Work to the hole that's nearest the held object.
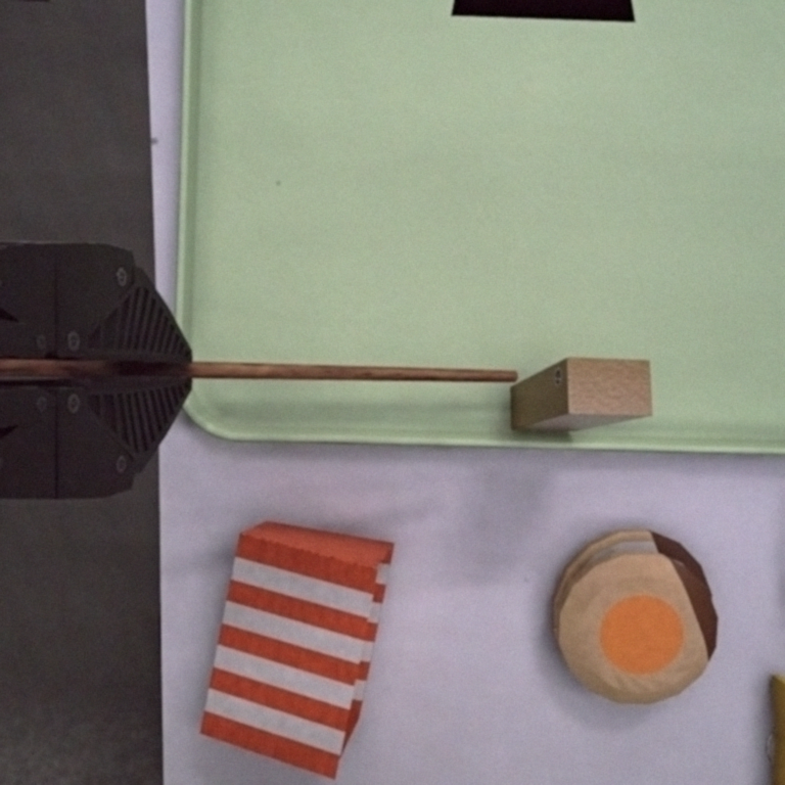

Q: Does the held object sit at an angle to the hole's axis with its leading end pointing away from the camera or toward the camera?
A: Away
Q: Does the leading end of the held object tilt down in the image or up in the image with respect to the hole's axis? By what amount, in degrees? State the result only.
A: Up, 0.7°
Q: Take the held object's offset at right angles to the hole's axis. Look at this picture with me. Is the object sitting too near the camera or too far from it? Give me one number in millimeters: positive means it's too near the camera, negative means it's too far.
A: -8 mm
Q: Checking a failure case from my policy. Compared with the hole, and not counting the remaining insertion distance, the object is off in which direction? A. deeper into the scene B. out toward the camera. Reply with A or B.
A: A
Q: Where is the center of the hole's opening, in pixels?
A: [557, 377]
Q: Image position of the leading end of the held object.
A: [515, 376]
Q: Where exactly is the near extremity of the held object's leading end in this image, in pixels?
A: [519, 376]
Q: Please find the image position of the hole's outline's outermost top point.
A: [558, 369]
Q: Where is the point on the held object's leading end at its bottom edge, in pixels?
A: [515, 382]
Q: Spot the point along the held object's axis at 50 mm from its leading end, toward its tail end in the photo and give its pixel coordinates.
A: [401, 374]
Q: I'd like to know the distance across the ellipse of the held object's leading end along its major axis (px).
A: 12 px
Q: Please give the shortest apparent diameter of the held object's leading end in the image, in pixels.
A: 6 px
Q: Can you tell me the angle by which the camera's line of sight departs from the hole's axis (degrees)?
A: 68.2°
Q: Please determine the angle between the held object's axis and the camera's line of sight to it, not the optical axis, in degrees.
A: 60.6°
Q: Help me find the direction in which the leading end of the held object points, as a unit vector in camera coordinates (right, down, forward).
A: [0.95, 0.01, 0.30]
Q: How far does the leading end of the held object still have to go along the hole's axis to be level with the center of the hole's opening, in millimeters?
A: 15 mm
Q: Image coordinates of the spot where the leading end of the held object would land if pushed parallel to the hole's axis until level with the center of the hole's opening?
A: [550, 377]
